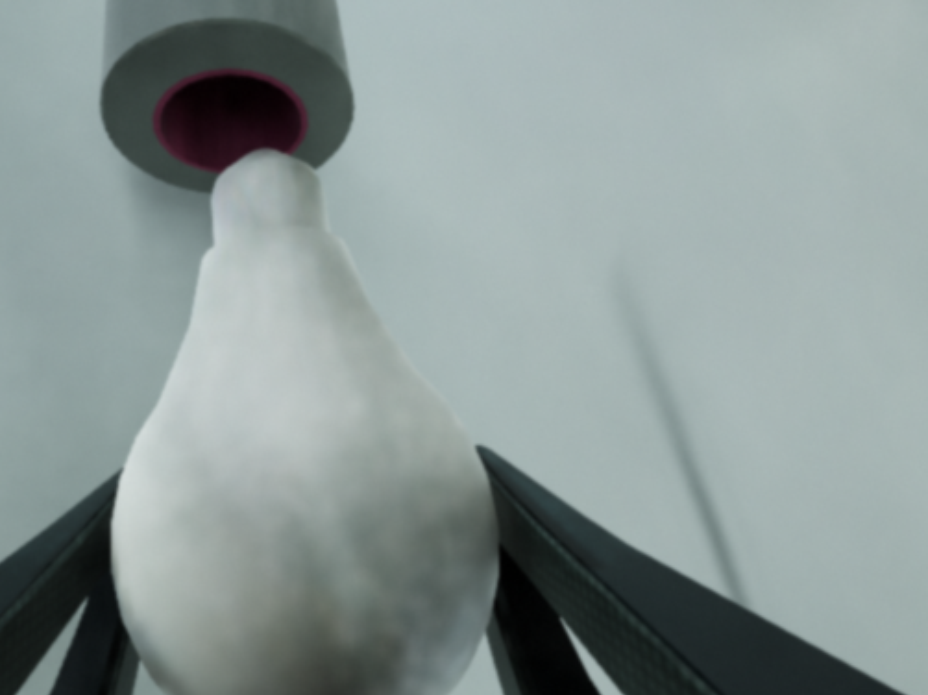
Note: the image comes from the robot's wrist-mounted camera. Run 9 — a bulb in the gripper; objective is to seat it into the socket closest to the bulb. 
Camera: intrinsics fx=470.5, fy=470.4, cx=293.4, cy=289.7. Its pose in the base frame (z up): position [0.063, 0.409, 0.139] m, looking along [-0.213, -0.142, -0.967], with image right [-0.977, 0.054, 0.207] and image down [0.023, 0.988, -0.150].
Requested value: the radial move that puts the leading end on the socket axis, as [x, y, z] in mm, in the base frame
[6.5, 1.1, -5.1]
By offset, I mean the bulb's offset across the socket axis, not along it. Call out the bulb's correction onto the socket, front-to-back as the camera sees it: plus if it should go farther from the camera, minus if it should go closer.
+4.2 mm
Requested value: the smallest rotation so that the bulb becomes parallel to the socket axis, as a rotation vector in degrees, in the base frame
[0, 0, -1]
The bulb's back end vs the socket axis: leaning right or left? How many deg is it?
1.2 degrees right
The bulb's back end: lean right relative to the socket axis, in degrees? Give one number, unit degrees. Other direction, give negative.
1.2
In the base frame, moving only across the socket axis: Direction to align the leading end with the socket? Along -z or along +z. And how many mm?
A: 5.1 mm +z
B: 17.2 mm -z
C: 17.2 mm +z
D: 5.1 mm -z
D
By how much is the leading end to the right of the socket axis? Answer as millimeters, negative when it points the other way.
7.2
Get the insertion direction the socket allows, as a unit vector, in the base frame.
[0.00, -0.98, -0.21]
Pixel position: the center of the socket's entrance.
[232, 129]
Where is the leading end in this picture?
[264, 161]
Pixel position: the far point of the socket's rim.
[237, 170]
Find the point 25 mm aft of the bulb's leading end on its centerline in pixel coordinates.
[274, 257]
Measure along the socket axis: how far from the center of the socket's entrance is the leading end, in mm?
13.5 mm
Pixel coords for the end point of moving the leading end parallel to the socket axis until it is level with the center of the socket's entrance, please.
[259, 116]
